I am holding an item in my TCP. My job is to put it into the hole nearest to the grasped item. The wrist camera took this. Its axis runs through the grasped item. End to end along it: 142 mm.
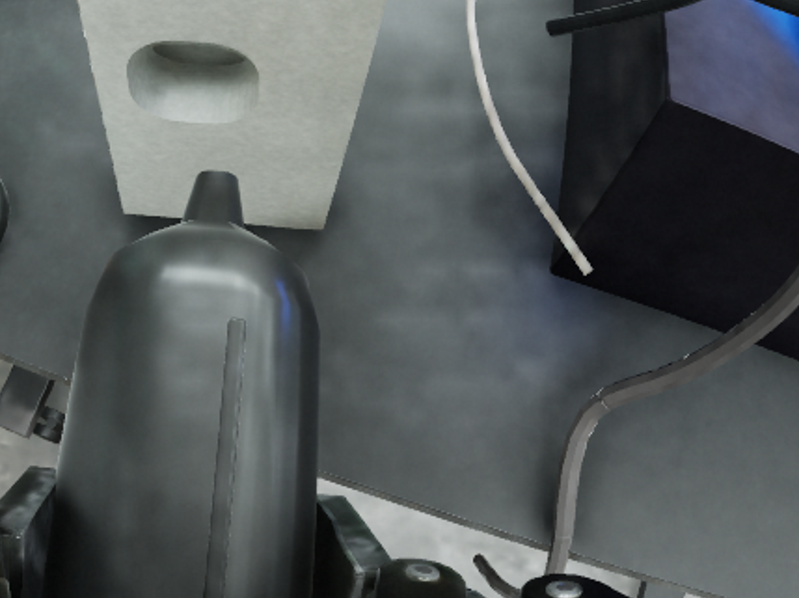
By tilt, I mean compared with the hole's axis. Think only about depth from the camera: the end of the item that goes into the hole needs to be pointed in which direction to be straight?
Toward the camera

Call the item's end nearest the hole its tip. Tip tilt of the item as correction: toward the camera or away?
As correction, the tip should be tilted 2.8° toward the camera.

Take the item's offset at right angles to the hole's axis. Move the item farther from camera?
Yes

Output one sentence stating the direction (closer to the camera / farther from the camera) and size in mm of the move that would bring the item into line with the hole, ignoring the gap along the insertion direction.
Move it 2.6 mm farther from the camera.

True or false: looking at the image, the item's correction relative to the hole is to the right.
False

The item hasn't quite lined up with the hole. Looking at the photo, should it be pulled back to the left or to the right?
It should be pulled back to the left.

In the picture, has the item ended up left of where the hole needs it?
No
